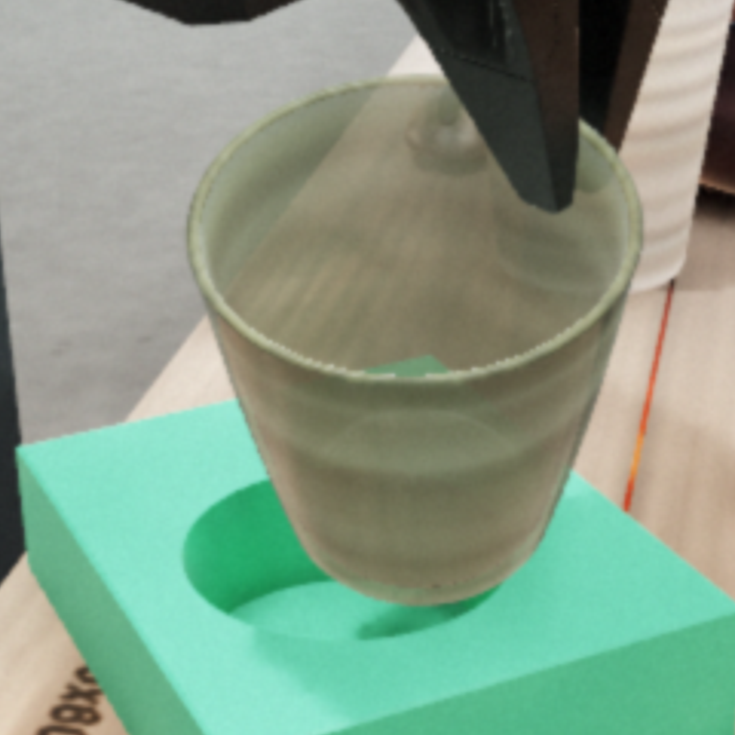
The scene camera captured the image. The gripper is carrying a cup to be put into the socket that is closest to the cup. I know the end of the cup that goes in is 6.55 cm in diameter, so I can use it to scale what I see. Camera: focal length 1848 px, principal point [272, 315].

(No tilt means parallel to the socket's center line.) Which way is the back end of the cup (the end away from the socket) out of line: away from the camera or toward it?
Toward it
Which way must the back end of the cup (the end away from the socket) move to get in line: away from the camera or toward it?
Away from the camera
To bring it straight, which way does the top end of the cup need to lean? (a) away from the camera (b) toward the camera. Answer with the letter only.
a
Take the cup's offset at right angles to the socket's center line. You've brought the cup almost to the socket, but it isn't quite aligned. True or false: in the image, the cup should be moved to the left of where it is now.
True
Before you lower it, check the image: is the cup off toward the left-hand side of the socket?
No
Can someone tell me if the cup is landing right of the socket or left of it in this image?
It's landing right of it.
